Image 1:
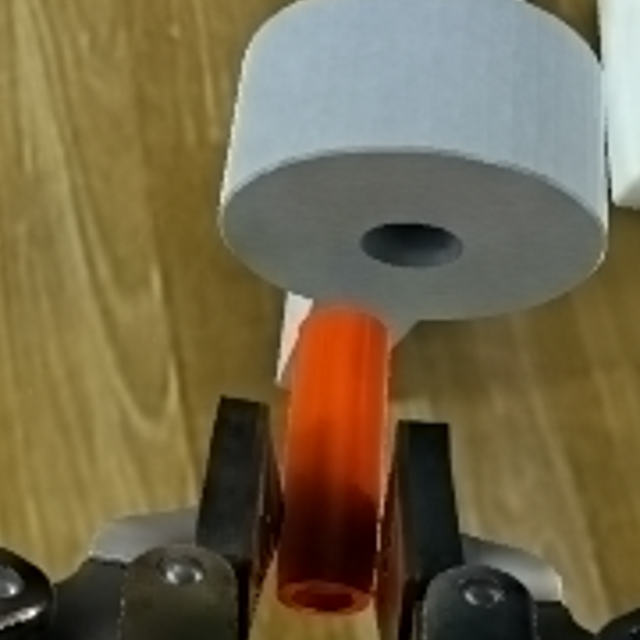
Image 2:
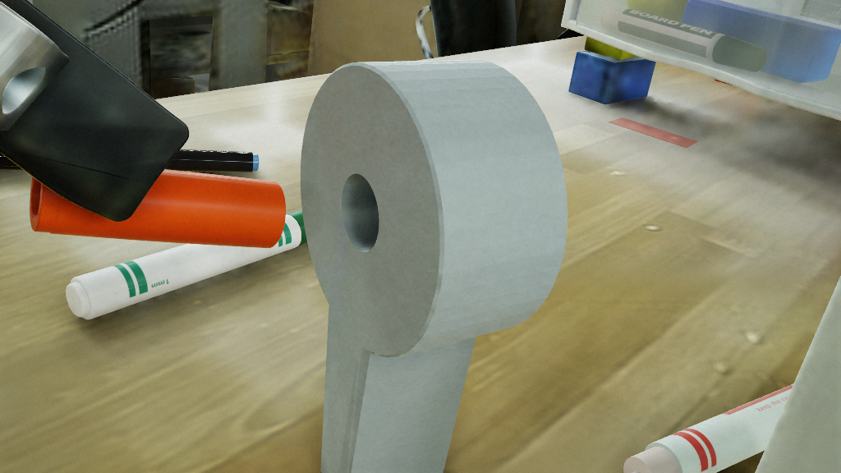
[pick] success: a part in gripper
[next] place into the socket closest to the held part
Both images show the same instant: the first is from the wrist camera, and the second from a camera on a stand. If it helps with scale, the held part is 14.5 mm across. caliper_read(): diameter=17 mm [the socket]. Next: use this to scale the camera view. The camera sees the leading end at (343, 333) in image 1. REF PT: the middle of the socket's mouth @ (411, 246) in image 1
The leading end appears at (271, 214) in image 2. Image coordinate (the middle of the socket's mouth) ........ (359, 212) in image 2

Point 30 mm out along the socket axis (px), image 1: (399, 418)
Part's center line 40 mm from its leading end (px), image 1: (326, 561)
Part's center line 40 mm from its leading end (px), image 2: (72, 198)
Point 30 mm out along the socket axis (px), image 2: (224, 231)
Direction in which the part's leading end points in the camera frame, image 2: [0.81, 0.06, 0.58]
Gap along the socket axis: 16.3 mm
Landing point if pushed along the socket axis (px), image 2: (339, 205)
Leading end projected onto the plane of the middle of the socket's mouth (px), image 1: (352, 242)
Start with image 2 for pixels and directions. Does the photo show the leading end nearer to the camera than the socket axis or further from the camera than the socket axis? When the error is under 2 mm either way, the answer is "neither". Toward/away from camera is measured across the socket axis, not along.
Further
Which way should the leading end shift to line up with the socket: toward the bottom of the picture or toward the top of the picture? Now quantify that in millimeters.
Down, 2.1 mm
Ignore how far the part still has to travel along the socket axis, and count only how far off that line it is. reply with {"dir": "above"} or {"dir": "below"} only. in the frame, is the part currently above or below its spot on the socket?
{"dir": "above"}
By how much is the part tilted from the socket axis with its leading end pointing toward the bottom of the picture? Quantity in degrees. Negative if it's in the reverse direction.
11
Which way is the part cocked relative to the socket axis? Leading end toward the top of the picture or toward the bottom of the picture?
Down
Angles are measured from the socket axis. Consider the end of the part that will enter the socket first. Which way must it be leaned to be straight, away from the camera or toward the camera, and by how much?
Toward the camera, 4°
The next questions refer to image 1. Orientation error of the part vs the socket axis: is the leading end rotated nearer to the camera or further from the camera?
Further
